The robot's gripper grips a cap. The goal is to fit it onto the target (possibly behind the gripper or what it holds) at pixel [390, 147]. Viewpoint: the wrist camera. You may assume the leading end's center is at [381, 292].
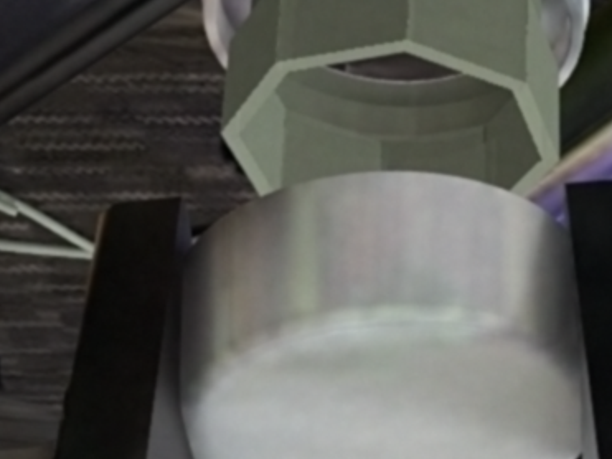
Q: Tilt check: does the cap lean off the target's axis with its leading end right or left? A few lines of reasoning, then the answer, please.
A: Leading end at [381, 292]
10 mm back along its center line: [387, 396]
If it were straight, that would be at [376, 397]
The difference has a component of 10.9 px right
At about 12.37 px/mm, that's 10.9 / 12.37 = 0.9 mm
Its back end leans asin(0.9 / 10) = 5° that way, so its leading end points left
Final answer: Left

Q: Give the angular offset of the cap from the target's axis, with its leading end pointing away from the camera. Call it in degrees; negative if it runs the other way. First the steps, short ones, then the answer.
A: Leading end at [381, 292]
10 mm back along its center line: [387, 396]
If it were straight, that would be at [376, 397]
The difference has a component of 1.0 px towards the camera
At about 6.08 px/mm, that's 1.0 / 6.08 = 0.2 mm
Its back end leans asin(0.2 / 10) = 1° that way, so its leading end points away from the camera
Final answer: +1

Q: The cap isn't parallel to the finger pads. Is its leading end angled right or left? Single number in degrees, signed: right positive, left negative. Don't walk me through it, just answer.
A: -1

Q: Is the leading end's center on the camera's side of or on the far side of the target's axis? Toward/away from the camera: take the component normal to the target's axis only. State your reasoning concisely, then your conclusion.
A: Leading end at [381, 292], target at [390, 147]
Gap along the axis ≈ 13.8 mm
Pushed straight on, it lands at [388, 157]
Its miss has a component of 10.6 px away from the camera
Scale that way ≈ 6.82 px/mm
Offset = 10.6 / 6.82 = 1.6 mm
Final answer: Far side
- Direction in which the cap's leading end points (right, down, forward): [-0.05, -0.85, 0.53]
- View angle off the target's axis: 54°
